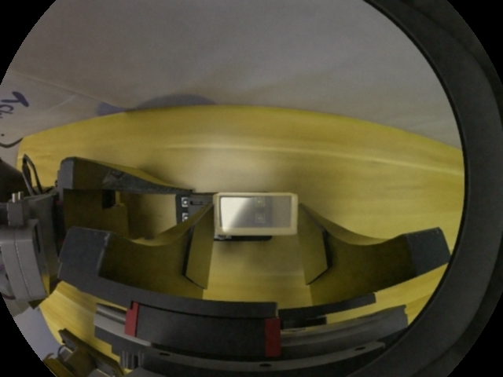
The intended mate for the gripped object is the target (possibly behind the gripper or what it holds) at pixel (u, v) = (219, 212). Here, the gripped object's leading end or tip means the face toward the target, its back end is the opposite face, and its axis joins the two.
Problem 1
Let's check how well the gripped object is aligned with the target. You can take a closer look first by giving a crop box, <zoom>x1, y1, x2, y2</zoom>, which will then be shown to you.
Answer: <zoom>180, 150, 400, 370</zoom>
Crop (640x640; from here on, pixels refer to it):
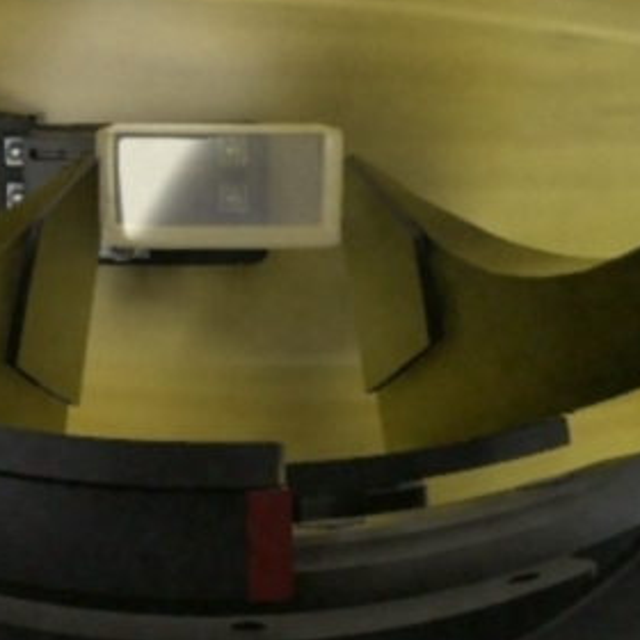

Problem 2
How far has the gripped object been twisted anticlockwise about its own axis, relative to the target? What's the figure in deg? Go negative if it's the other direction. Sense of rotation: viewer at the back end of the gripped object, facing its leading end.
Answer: -1

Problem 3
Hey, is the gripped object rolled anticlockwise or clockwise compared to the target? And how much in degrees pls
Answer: clockwise, 1 deg
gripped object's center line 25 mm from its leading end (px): (219, 190)
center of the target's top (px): (113, 180)
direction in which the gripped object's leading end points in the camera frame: [0.01, -0.02, 1.00]
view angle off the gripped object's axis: 8 deg

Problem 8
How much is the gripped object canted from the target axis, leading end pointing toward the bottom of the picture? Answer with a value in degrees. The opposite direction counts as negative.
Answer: 0
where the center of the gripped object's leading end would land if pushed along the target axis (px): (218, 176)

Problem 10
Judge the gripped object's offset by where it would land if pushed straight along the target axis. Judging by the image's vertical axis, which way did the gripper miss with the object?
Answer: Up

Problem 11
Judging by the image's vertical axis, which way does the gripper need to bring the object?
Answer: Down

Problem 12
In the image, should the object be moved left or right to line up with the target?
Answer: Left

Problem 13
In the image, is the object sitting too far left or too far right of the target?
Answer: Right
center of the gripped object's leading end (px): (218, 177)
